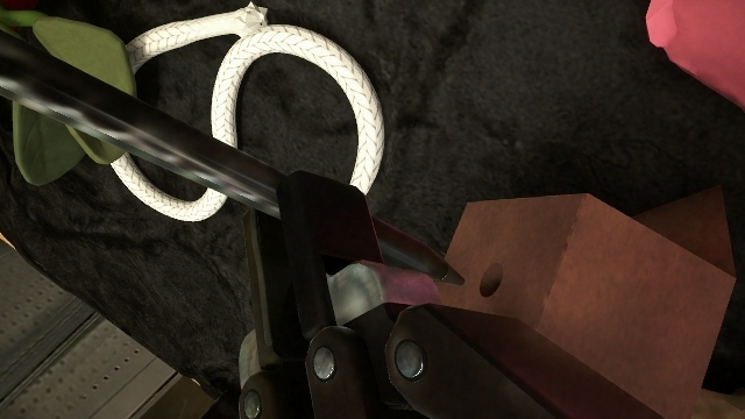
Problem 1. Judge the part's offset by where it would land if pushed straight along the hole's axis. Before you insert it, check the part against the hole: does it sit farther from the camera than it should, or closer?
Closer

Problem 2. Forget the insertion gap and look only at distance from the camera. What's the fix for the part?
Move it away from the camera.

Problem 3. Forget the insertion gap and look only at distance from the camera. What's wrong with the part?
Too close to the camera.

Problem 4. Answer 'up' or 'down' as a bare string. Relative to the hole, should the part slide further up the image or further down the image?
up

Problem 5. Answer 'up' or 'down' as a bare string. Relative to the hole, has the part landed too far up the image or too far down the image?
down

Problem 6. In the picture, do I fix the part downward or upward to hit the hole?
Fix it upward in the picture.

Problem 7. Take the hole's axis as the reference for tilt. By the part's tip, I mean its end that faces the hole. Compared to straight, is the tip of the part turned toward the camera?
No

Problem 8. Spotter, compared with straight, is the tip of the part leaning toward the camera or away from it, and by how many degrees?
Away from the camera, 18°

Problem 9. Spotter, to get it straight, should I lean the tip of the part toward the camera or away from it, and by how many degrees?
Toward the camera, 18°
